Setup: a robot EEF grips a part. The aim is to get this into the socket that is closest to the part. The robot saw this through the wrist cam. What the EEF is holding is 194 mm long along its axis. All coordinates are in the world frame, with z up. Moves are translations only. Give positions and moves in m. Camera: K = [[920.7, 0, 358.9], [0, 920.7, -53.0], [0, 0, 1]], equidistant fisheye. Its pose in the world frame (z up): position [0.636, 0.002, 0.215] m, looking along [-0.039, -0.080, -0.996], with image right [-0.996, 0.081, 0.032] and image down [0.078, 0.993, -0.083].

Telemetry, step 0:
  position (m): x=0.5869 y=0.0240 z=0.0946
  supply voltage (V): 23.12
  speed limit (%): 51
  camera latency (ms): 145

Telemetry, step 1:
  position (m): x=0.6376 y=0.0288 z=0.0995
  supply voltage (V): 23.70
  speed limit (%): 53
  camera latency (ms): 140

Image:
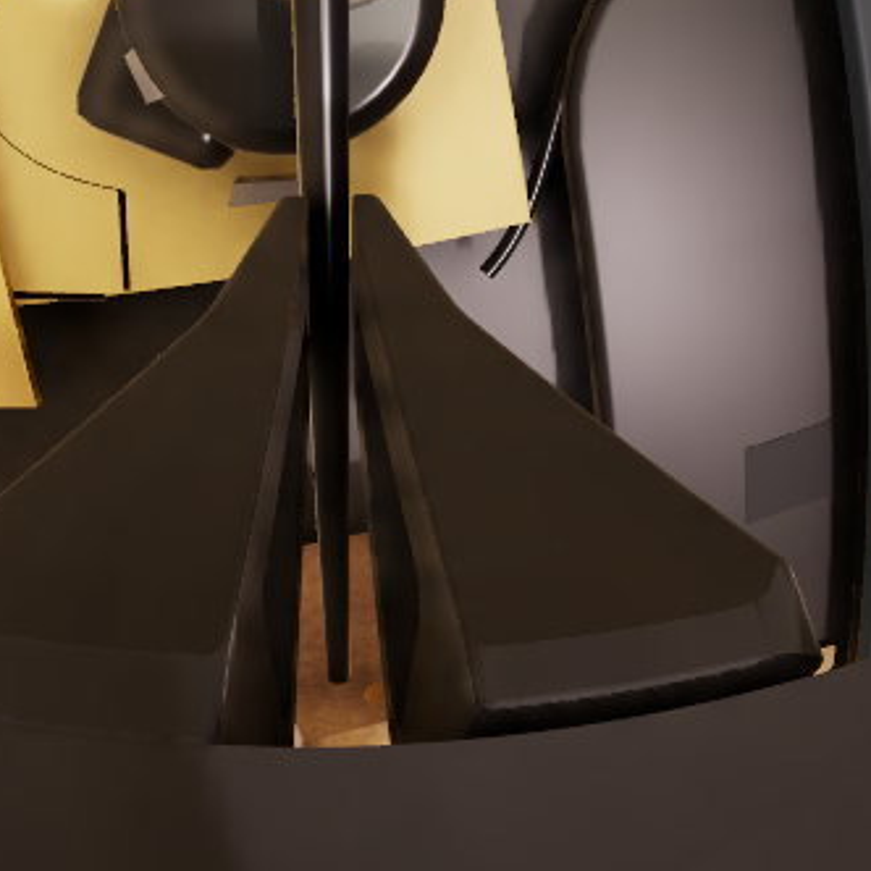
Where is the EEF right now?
x=0.6376 y=0.0288 z=0.0995

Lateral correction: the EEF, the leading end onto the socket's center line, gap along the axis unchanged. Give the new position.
x=0.6309 y=0.0288 z=0.1021

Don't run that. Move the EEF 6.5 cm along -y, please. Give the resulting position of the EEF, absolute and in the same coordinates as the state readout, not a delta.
x=0.6376 y=-0.0362 z=0.0995
